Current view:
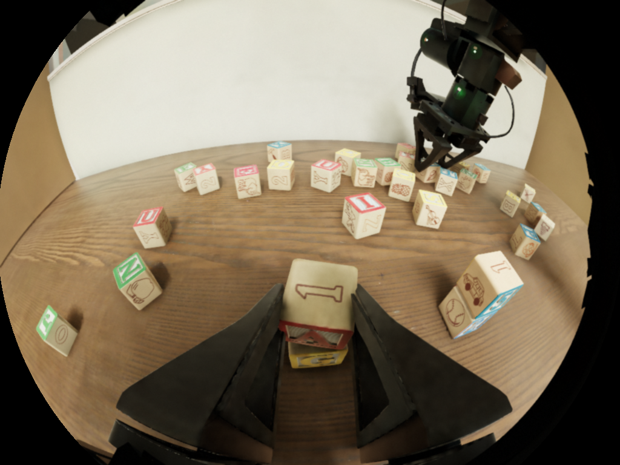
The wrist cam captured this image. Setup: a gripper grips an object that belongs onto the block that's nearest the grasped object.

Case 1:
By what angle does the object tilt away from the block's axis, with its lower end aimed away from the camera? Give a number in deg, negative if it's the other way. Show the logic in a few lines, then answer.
If it were straight, the object would be seen about 26° from end-on
It's seen about 22° from end-on
Its rear end leans 26 - 22 = 4° nearer to the camera, so its lower end points further from the camera
Answer: +4
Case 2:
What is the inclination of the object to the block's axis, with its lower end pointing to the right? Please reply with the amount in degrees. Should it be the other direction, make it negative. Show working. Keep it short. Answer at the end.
Lower end at [317, 318]
30 mm back along its center line: [320, 291]
If it were straight, that would be at [320, 286]
The difference has a component of 0.7 px to the right
At about 2.48 px/mm, that's 0.7 / 2.48 = 0.3 mm
Its rear end leans asin(0.3 / 30) = 1° that way, so its lower end points to the left
Answer: -1
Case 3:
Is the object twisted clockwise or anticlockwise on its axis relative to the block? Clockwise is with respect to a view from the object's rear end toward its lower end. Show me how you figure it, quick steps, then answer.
Across its lower end, its midline runs from [290, 314] to [345, 322]
Matched to the block, that would run from [289, 320] to [344, 316]
So it's rolled about 15° clockwise
Answer: Clockwise
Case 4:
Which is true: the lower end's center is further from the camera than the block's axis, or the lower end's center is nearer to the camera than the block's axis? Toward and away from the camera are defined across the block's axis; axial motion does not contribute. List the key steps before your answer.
Lower end at [317, 318], block at [316, 326]
Gap along the axis ≈ 4.0 mm
Pushed straight on, it lands at [317, 322]
Its miss has a component of 4.4 px further from the camera
Scale that way ≈ 1.67 px/mm
Offset = 4.4 / 1.67 = 2.6 mm
Answer: Further
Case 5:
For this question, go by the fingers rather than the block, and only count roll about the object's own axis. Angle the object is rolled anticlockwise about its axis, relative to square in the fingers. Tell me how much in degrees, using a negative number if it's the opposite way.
-9
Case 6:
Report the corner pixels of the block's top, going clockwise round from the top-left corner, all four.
[287, 303], [338, 299], [348, 350], [289, 355]
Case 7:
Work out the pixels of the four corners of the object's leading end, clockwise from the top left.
[295, 289], [347, 297], [342, 350], [283, 340]
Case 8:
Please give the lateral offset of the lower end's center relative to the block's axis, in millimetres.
2.7 mm
